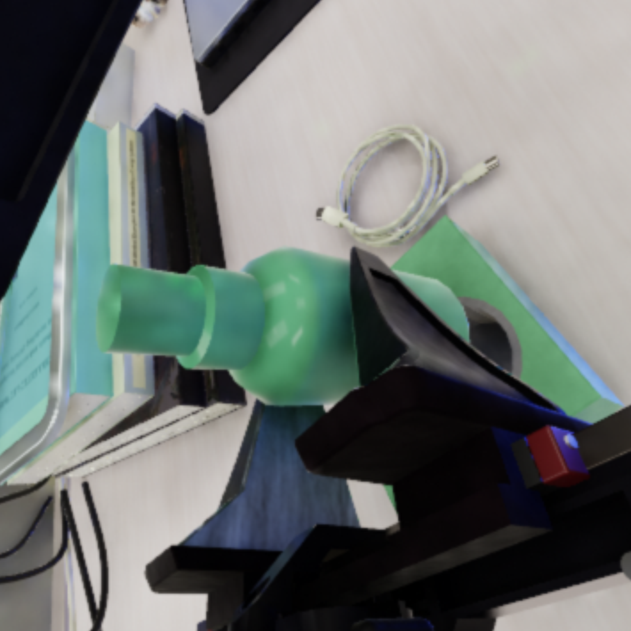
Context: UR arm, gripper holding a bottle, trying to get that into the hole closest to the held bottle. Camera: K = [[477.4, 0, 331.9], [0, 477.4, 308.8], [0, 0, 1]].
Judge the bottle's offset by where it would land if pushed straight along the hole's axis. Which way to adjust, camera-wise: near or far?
Near.
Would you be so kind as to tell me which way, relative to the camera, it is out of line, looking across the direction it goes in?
Away from the camera
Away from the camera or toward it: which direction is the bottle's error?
Away from the camera.
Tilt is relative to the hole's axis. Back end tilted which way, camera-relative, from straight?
Away from the camera.
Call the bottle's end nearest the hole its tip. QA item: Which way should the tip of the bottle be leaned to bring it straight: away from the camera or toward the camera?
The tip should be leaned 9° away from the camera.
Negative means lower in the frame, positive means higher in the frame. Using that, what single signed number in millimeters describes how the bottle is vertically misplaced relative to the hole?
+4 mm
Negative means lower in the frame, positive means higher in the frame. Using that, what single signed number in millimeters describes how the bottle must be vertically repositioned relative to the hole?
-4 mm
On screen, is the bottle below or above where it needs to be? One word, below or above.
above
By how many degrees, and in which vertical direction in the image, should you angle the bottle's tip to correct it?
9° down
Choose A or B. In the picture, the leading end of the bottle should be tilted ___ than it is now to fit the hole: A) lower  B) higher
A
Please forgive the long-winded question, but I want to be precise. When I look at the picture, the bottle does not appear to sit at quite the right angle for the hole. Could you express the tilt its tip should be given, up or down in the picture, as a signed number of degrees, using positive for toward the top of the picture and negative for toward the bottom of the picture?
-9°
